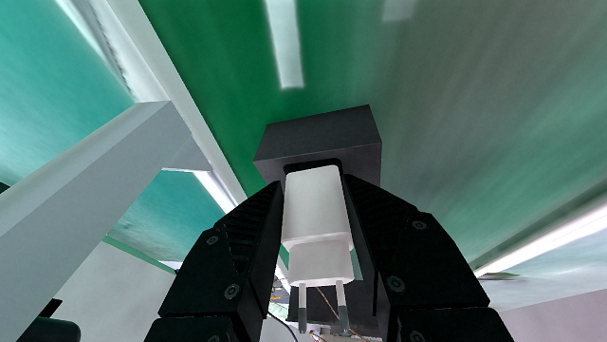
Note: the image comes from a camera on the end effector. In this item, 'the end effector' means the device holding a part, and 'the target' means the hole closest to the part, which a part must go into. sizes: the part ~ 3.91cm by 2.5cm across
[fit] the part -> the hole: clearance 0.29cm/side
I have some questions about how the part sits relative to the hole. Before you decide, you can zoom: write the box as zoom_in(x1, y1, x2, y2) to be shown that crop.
zoom_in(220, 52, 510, 342)
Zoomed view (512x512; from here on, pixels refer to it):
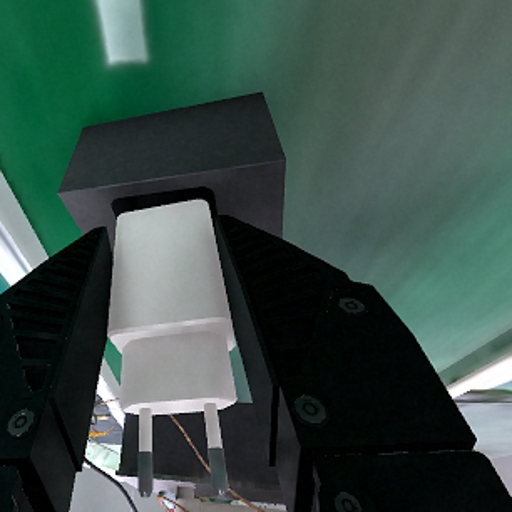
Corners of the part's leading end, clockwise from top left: [114, 212], [206, 195], [213, 234], [131, 248]
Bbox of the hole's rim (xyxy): [107, 184, 220, 243]
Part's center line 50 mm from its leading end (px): [172, 337]
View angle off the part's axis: 48°
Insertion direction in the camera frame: [0.08, -0.72, 0.69]
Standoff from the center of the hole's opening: 4.1 mm
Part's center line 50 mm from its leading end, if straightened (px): [159, 338]
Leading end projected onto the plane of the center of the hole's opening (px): [166, 217]
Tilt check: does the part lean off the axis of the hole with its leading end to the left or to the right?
Left
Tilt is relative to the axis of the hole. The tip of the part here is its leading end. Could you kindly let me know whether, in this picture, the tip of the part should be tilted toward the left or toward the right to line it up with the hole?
The tip should be tilted toward the right.
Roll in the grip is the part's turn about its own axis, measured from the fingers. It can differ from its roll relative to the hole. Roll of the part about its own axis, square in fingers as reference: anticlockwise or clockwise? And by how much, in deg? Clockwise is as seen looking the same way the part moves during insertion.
Anticlockwise, 7°
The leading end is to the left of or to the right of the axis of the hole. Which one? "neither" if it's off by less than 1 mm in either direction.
neither
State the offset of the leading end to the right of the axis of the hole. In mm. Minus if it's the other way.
0.0
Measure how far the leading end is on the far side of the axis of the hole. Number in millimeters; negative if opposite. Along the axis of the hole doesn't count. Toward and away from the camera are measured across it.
0.0
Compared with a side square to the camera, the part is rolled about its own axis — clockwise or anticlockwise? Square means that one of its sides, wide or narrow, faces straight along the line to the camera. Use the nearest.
Anticlockwise
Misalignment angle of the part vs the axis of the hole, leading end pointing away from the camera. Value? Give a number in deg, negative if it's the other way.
2
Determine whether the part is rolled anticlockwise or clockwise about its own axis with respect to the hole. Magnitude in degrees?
0°
